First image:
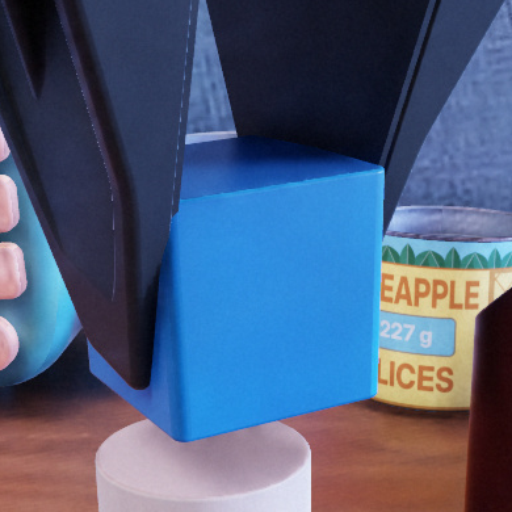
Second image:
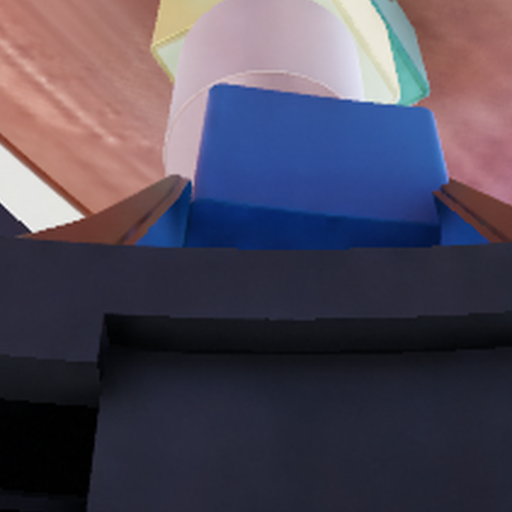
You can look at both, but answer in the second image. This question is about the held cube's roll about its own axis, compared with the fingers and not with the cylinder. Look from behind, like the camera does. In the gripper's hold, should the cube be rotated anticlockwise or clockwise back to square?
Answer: It should be rotated anticlockwise by 9 degrees.
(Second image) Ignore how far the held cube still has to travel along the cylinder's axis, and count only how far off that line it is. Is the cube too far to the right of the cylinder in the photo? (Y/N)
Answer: Y
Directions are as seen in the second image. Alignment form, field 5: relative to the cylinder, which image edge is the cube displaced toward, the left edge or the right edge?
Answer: Right edge
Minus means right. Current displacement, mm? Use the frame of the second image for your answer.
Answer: -5 mm
